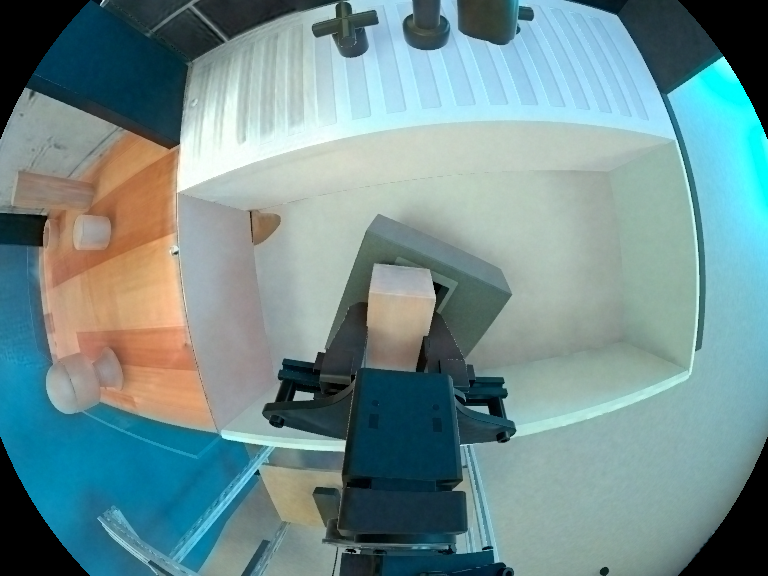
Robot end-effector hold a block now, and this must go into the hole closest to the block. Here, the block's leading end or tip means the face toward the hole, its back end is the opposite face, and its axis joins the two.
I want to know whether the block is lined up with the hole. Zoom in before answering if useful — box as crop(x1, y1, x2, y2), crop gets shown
crop(320, 150, 560, 390)
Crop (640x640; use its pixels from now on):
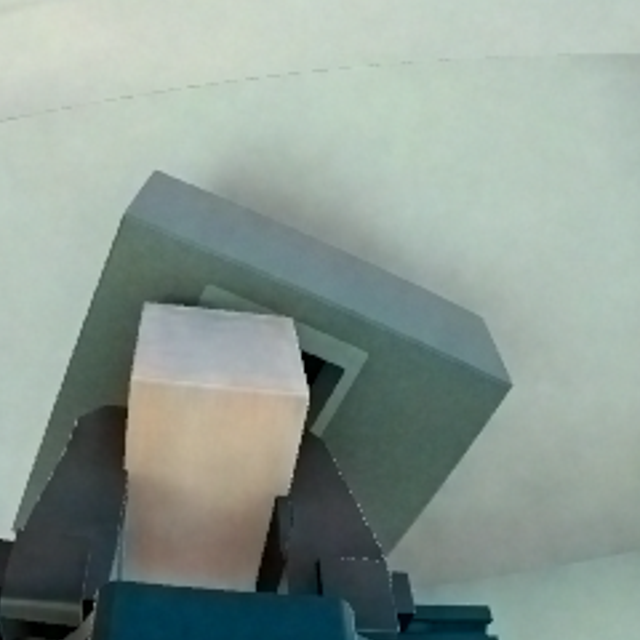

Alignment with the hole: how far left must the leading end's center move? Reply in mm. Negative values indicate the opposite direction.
-4.5

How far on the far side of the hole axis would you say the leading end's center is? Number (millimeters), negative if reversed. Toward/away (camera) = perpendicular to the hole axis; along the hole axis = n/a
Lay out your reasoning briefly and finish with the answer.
Leading end at [201, 436], hole at [219, 452]
Gap along the axis ≈ 3.4 mm
Pushed straight in, it lands at [203, 427]
Its miss has a component of 20.7 px toward the camera
Scale that way ≈ 3.74 px/mm
Offset = 20.7 / 3.74 = 5.5 mm
=> -5.5

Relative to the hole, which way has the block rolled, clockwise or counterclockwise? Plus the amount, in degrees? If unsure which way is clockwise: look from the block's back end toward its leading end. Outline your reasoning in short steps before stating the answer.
Across its leading end, its midline runs from [133, 429] to [268, 443]
Matched to the hole, that would run from [137, 414] to [263, 457]
So it's rolled about 16° counterclockwise
=> 16 deg counterclockwise

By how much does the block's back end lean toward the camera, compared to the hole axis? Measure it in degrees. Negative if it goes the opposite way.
1

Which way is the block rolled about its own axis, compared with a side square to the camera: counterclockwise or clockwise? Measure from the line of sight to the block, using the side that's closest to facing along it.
clockwise

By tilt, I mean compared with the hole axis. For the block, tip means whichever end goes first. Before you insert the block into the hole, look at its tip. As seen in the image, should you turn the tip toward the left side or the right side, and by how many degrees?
The right side, 7 degrees

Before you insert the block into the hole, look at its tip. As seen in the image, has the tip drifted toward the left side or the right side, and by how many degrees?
The left side, 7 degrees
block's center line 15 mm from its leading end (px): [200, 480]
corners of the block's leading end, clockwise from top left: [144, 301], [292, 316], [247, 545], [125, 534]
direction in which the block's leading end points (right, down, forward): [0.04, -0.49, 0.87]
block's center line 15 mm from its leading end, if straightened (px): [192, 479]
